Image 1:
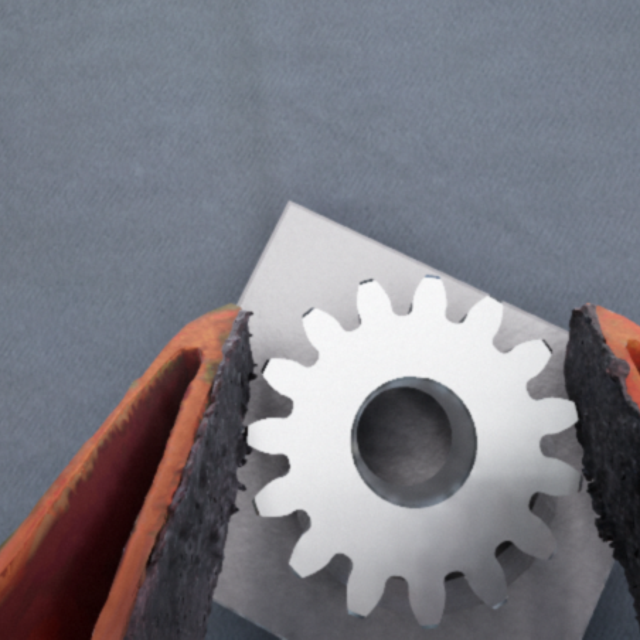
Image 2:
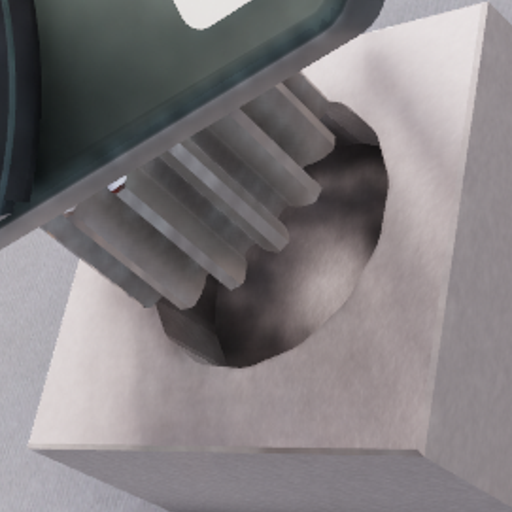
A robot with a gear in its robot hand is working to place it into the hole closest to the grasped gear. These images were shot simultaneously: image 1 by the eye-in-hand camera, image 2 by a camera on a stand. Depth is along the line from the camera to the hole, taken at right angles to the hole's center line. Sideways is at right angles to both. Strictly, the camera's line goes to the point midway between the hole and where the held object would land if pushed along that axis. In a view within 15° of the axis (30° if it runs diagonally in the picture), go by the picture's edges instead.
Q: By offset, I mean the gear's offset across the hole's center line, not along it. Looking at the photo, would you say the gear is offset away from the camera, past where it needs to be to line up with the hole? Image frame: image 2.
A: Yes
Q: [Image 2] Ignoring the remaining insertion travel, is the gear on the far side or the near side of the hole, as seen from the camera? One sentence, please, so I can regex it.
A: It is on the far side.
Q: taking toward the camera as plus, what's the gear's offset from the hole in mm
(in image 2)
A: -7.4 mm
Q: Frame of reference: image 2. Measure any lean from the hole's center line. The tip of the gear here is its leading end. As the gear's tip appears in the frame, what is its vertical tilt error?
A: Tip tilted down
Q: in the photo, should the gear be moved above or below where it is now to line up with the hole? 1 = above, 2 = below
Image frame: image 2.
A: 2
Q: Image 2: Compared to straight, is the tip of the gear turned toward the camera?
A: Yes
